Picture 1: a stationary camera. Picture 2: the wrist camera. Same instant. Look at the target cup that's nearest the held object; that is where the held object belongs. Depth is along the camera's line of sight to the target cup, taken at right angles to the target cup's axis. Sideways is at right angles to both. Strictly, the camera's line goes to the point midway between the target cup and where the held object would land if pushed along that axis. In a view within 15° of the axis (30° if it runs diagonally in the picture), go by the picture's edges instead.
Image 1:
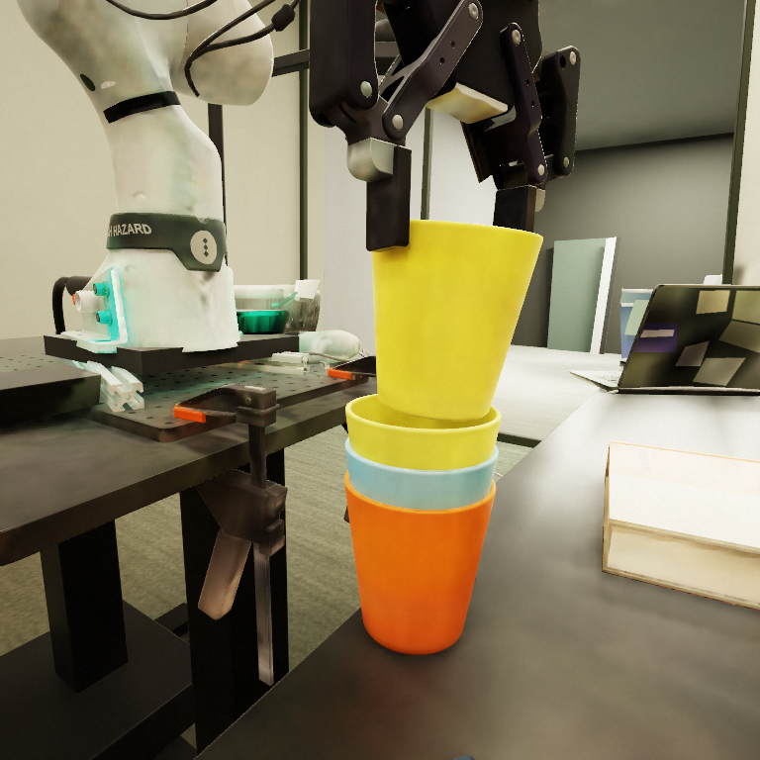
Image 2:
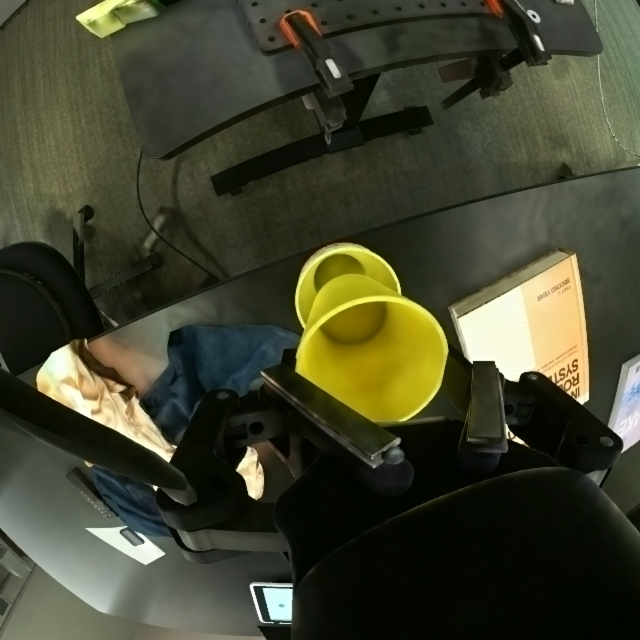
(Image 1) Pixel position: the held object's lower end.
(432, 404)
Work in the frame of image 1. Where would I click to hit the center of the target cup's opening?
(422, 408)
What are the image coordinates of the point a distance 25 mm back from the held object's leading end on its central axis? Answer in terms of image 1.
(438, 355)
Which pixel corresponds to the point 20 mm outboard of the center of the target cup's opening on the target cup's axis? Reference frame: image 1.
(424, 369)
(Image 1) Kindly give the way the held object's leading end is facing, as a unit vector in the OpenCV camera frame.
[-0.10, 0.97, 0.23]
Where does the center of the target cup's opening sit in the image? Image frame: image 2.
(349, 301)
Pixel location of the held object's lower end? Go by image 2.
(350, 310)
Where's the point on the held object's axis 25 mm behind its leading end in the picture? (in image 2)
(356, 324)
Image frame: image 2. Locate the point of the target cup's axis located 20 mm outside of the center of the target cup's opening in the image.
(352, 309)
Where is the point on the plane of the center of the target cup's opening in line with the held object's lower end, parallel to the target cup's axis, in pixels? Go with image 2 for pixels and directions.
(350, 309)
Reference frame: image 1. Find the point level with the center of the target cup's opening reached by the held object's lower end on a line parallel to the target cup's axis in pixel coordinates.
(432, 410)
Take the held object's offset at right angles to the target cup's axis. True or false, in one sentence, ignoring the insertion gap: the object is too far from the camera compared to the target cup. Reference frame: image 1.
False, it is not too far from the camera.
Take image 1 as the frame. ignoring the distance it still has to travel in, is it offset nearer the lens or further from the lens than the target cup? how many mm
nearer the lens, 3.6 mm
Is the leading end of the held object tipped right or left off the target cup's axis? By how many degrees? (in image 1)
4.1° left
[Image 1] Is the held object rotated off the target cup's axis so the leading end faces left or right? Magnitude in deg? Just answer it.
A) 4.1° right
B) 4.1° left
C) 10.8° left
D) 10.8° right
B
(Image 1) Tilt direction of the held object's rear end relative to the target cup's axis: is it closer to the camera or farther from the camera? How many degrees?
2.0° closer
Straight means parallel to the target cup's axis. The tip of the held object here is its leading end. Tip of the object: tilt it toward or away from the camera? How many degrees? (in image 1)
Toward, 2.0°
